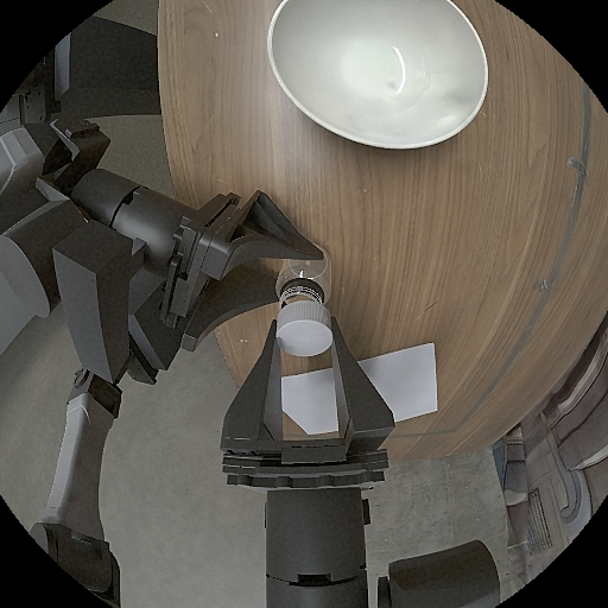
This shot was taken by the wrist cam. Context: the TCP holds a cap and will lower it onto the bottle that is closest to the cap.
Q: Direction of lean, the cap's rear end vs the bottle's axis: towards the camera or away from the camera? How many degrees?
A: 5 degrees away

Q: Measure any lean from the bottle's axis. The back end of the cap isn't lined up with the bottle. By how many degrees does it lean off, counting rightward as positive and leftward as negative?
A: +7°

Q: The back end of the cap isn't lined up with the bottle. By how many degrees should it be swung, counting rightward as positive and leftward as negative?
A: -7°

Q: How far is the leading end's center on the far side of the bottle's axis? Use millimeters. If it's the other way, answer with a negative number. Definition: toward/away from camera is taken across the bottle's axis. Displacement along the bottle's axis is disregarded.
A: -6.8

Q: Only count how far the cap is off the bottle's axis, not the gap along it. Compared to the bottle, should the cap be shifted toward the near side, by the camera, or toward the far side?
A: Toward the far side, 6.8 mm.

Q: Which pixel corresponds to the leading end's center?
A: (303, 319)

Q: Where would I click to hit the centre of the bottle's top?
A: (299, 310)

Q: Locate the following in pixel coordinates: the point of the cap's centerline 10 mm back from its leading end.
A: (303, 330)

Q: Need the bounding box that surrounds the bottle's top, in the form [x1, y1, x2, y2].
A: [278, 292, 321, 326]

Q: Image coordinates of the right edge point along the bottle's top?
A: (321, 314)

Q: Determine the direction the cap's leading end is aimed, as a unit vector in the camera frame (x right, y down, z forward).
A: [-0.01, -0.68, 0.74]

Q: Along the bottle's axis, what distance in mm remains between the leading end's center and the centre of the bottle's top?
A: 17.3 mm

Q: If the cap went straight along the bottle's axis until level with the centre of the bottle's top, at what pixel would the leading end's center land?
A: (305, 304)

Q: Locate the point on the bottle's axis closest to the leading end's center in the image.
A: (297, 325)
